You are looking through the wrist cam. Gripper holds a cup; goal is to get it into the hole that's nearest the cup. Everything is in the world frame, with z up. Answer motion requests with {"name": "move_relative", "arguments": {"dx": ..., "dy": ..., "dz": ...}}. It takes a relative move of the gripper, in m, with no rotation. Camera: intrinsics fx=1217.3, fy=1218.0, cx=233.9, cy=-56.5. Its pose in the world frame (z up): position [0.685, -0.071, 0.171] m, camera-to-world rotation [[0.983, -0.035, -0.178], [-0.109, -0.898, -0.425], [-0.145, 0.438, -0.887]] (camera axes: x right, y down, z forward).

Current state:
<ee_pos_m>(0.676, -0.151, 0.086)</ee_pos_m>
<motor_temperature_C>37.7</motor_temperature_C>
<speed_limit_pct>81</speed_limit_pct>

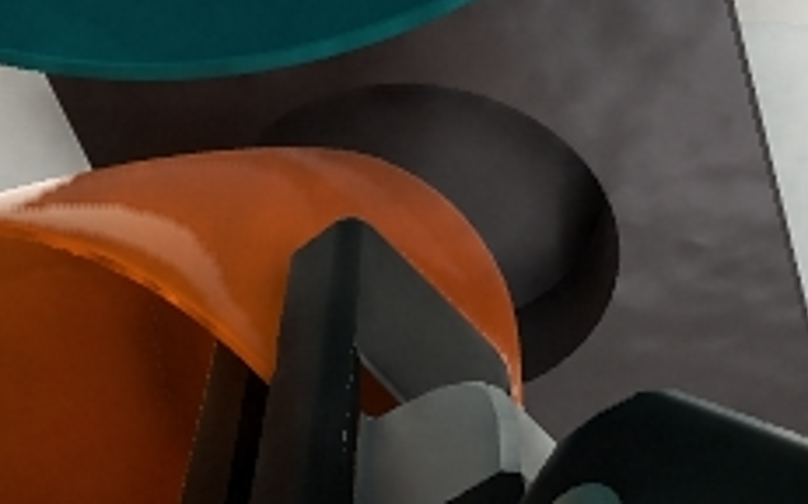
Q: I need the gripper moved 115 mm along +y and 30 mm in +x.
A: {"name": "move_relative", "arguments": {"dx": 0.030, "dy": 0.115, "dz": 0.000}}
